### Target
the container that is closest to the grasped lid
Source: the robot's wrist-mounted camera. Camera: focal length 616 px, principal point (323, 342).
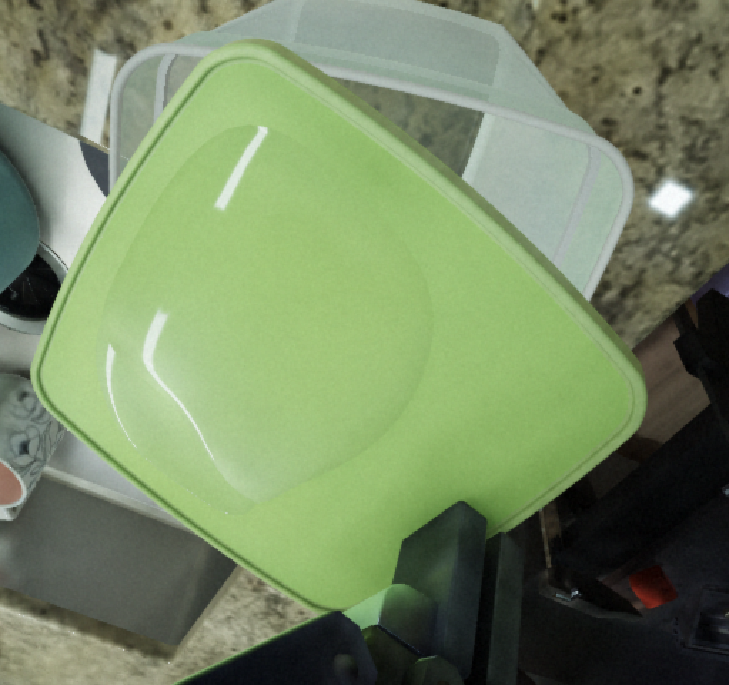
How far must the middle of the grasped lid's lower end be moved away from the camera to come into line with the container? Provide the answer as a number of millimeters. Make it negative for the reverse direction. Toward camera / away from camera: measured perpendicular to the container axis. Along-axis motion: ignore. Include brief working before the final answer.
Leading end at (302, 382), container at (333, 313)
Gap along the axis ≈ 16.0 mm
Pushed straight on, it lands at (314, 336)
Its miss has a component of 27.7 px away from the camera
Scale that way ≈ 3.27 px/mm
Offset = 27.7 / 3.27 = 8.5 mm
Answer: -8.5

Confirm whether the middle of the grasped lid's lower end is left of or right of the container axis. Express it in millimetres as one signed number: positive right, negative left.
-3.1

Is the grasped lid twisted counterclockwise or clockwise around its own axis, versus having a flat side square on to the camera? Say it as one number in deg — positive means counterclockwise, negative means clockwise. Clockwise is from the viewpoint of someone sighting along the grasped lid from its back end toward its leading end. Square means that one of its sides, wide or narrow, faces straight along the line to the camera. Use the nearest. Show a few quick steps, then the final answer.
Across its leading end, its midline runs from (102, 220) to (486, 530)
Square to the camera, that would run from (86, 260) to (518, 503)
So it's rolled about 12° clockwise
Answer: -12

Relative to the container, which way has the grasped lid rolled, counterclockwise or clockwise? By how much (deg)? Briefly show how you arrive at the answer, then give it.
Across its leading end, its midline runs from (102, 220) to (486, 530)
Matched to the container, that would run from (80, 309) to (548, 463)
So it's rolled about 25° clockwise
Answer: 25° clockwise

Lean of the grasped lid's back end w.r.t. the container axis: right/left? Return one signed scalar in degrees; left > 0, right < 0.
8

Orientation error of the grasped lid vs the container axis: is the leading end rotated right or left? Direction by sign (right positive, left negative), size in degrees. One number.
8

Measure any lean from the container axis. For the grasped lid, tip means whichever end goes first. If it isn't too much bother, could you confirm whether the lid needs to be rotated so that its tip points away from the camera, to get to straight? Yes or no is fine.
No

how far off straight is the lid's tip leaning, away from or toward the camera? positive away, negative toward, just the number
+10°
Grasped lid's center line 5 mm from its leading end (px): (295, 394)
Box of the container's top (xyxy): [90, 12, 684, 497]
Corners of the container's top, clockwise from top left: (90, 12), (684, 144), (482, 497), (123, 414)
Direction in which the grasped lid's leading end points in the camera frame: [0.26, -0.46, 0.85]
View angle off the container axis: 38°
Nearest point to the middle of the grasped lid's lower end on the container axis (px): (322, 358)
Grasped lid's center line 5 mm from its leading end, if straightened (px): (298, 398)
